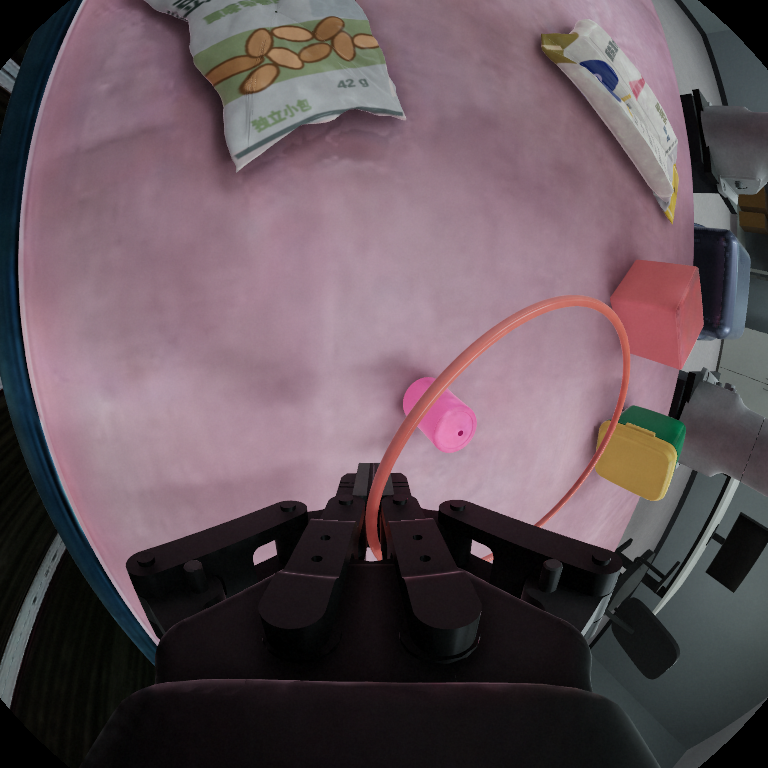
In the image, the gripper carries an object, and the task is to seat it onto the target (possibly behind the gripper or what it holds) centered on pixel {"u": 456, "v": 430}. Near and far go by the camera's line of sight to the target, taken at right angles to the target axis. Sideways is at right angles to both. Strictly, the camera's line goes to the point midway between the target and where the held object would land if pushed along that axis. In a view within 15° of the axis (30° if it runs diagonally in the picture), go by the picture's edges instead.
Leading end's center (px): [525, 462]
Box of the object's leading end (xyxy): [364, 294, 625, 574]
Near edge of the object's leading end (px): [424, 386]
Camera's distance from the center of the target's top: 18.4 cm
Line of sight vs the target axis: 42 deg
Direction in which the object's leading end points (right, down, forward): [-0.39, -0.45, 0.80]
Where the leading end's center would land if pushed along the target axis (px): [464, 419]
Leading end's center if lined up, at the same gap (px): [514, 476]
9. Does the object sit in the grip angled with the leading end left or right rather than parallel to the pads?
Left
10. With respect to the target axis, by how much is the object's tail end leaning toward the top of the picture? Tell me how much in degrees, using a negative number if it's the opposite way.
-6
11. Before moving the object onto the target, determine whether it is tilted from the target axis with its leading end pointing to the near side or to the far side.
Near side
